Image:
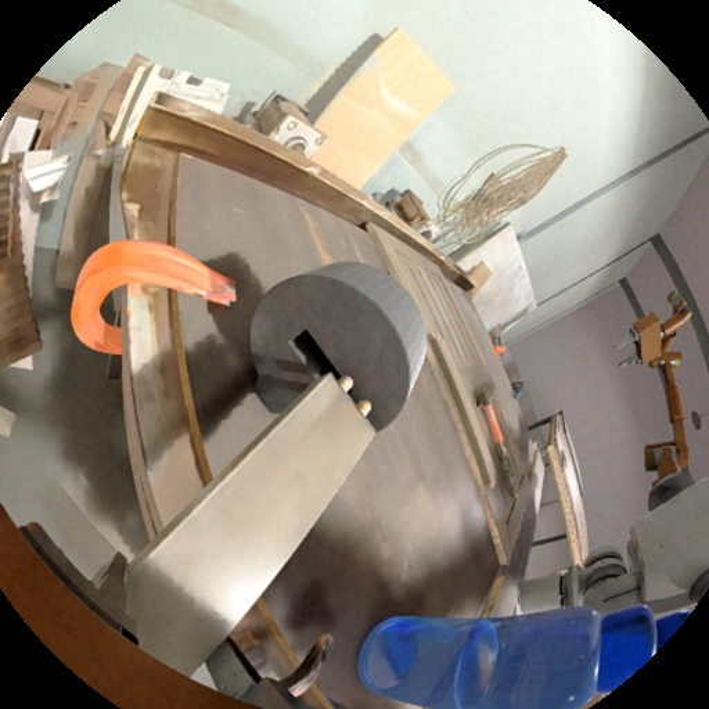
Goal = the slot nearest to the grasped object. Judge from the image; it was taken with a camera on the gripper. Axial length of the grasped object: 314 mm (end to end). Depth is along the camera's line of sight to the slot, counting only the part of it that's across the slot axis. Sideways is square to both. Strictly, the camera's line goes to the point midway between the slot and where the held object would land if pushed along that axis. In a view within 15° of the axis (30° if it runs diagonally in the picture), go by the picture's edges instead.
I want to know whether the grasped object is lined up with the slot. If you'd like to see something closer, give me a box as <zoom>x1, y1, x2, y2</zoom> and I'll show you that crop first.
<zoom>140, 320, 480, 660</zoom>
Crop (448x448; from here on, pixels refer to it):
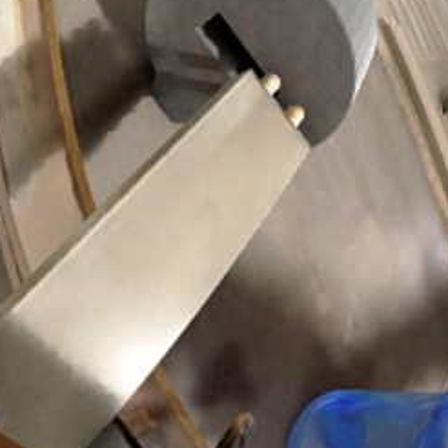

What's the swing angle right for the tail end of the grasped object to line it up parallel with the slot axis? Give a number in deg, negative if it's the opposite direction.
1

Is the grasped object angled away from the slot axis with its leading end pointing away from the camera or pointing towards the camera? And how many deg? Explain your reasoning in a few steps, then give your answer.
If it were straight, the grasped object would be seen about 40° from end-on
It's seen about 47° from end-on
Its tail end leans 47 - 40 = 7° away from the camera, so its leading end points towards the camera
Answer: towards, 7°
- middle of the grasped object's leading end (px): (285, 95)
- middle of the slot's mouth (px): (236, 61)
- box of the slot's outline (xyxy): [194, 10, 280, 107]
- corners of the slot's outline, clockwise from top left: (194, 29), (218, 10), (280, 94), (253, 107)
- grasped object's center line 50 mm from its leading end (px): (227, 166)
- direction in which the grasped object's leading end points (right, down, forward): [0.47, -0.48, 0.74]
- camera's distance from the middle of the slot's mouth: 19.1 cm
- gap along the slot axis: 2.4 mm
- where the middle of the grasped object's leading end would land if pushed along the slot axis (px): (287, 92)
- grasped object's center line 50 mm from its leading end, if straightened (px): (236, 162)
